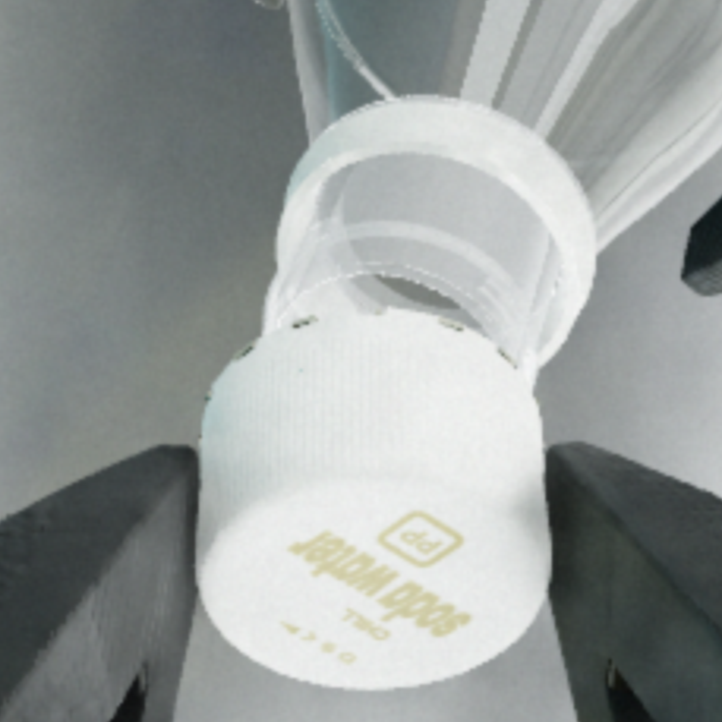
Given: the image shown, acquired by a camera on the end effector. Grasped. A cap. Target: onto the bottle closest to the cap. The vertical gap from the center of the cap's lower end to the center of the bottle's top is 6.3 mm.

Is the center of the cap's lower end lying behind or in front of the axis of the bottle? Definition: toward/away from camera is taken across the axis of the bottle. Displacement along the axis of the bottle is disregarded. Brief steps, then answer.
Leading end at (371, 429), bottle at (388, 372)
Gap along the axis ≈ 6.3 mm
Pushed straight on, it lands at (387, 386)
Its miss has a component of 13.6 px away from the viewer
Scale that way ≈ 8.24 px/mm
Offset = 13.6 / 8.24 = 1.7 mm
Answer: Behind
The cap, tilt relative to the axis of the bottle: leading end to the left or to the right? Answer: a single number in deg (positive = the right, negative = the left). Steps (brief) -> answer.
Leading end at (371, 429)
10 mm back along its center line: (373, 514)
If it were straight, that would be at (344, 503)
The difference has a component of 30.6 px to the right
At about 11.65 px/mm, that's 30.6 / 11.65 = 2.6 mm
Its rear end leans asin(2.6 / 10) = 15° that way, so its leading end points to the left
Answer: -15
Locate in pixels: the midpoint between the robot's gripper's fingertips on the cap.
(372, 460)
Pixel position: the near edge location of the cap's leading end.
(419, 308)
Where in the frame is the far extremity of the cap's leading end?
(329, 537)
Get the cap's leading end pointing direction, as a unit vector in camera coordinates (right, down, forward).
[-0.03, -0.70, 0.71]
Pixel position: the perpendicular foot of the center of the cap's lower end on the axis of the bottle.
(372, 415)
